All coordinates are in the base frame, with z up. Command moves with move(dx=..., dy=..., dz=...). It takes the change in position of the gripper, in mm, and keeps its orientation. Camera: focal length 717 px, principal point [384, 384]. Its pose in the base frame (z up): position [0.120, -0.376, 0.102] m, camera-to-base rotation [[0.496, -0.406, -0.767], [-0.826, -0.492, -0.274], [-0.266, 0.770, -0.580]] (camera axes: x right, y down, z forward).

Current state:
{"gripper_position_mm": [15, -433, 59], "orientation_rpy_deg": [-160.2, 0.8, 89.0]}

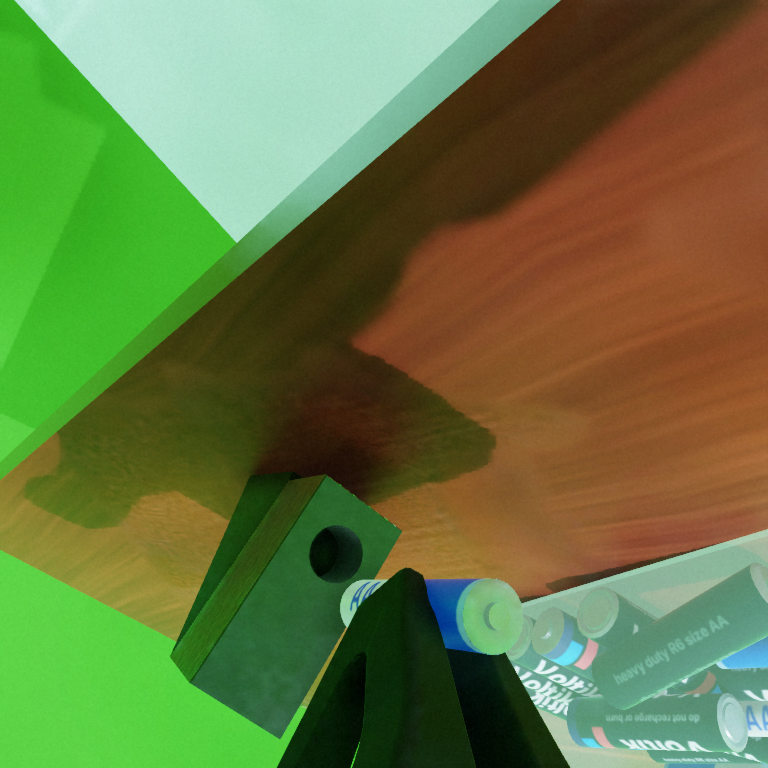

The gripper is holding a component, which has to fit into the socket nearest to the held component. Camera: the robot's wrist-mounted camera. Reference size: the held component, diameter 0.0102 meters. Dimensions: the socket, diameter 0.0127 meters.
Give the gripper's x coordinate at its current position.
15
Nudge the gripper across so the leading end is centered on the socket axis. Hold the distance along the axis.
move(dx=3, dy=2, dz=-9)
